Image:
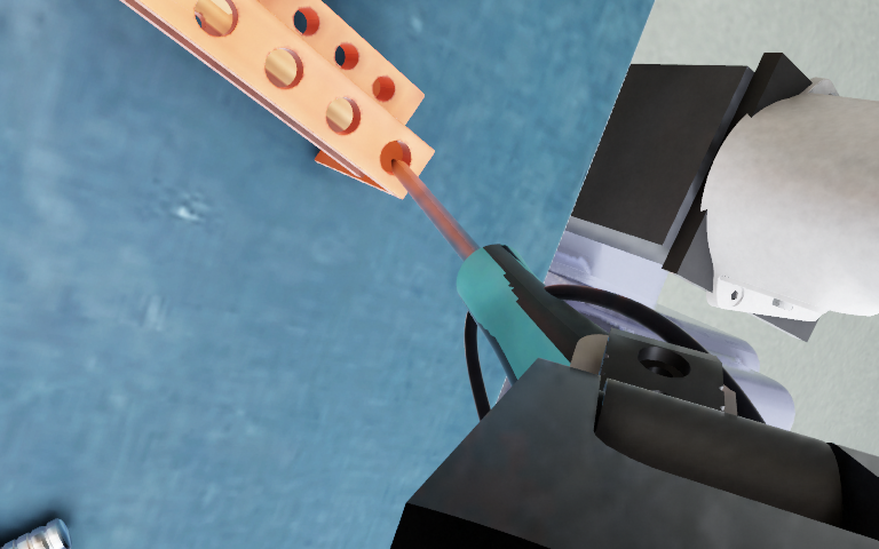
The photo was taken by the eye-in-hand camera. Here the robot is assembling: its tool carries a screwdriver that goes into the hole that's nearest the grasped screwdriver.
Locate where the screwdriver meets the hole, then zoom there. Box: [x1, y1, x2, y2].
[330, 100, 450, 220]
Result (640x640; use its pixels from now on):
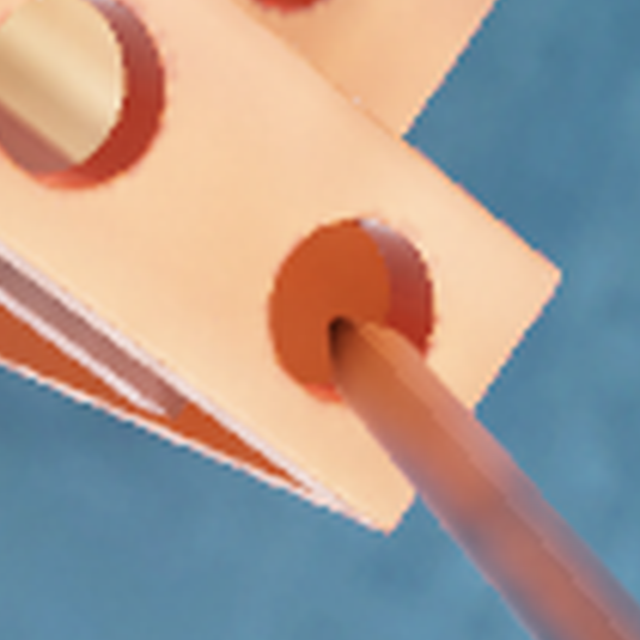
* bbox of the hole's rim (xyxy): [272, 220, 435, 401]
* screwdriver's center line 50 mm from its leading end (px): (565, 596)
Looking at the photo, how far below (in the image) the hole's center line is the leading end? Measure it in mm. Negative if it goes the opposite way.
1
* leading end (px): (340, 329)
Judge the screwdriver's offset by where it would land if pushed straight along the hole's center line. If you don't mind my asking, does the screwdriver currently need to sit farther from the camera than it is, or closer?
farther
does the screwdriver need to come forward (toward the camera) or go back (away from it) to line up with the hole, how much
back, 1 mm
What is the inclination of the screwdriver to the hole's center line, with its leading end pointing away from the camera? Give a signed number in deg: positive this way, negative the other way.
6
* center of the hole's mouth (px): (354, 311)
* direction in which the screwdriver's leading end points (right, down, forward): [-0.31, -0.45, 0.84]
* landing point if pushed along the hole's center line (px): (335, 327)
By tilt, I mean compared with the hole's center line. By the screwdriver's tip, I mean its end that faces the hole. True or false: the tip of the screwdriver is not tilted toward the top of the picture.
False
